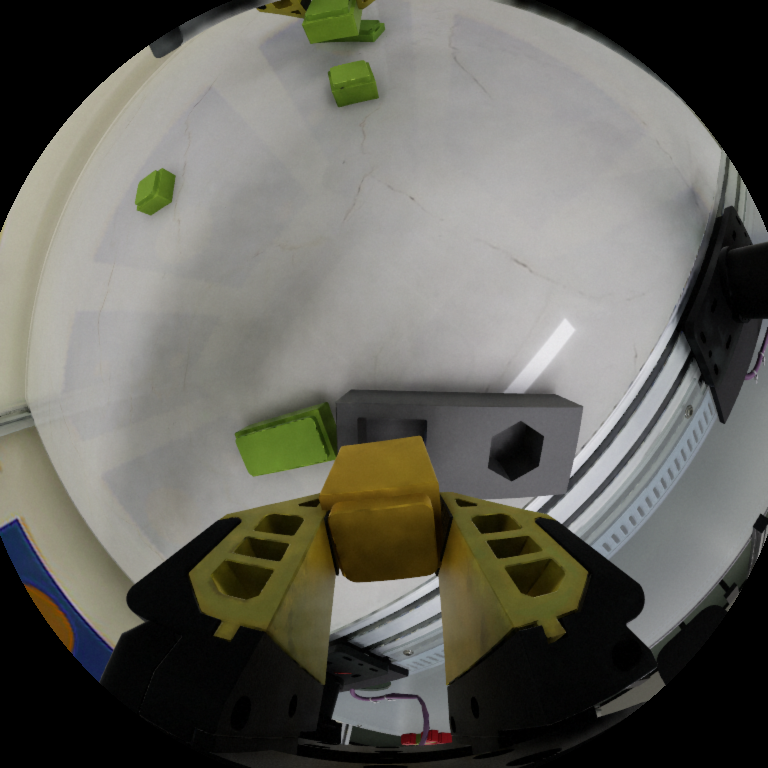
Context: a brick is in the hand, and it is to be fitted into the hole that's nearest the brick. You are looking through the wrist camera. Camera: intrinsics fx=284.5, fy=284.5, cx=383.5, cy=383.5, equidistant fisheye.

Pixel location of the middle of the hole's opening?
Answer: [391, 451]
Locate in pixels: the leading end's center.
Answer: [386, 477]
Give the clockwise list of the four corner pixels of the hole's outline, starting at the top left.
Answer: [357, 417], [427, 419], [423, 482], [358, 479]
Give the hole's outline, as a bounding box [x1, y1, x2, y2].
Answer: [357, 417, 427, 482]
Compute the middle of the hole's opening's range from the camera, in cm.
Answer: 14.2 cm
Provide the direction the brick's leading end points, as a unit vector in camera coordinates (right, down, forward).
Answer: [0.01, -0.13, 0.99]
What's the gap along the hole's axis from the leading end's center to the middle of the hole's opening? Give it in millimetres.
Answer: 29 mm
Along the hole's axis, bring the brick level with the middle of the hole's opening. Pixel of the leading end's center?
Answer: [392, 450]
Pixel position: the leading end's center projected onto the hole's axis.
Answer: [385, 478]
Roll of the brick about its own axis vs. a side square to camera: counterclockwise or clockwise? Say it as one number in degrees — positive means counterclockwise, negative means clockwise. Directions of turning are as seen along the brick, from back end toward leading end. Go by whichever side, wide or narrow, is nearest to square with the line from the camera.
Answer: +9
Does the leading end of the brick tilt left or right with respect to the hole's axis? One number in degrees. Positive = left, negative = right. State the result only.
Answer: +5
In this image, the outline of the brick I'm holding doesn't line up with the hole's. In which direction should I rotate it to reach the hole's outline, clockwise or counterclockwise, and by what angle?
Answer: Clockwise, 9°.
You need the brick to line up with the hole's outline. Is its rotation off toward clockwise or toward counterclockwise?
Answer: It's off toward counterclockwise.
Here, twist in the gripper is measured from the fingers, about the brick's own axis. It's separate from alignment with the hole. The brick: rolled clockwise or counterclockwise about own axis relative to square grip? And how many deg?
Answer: 10° counterclockwise
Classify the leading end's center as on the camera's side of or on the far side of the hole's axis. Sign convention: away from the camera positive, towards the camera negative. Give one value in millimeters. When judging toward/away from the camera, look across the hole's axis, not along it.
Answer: -1
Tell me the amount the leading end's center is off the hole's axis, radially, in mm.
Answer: 1
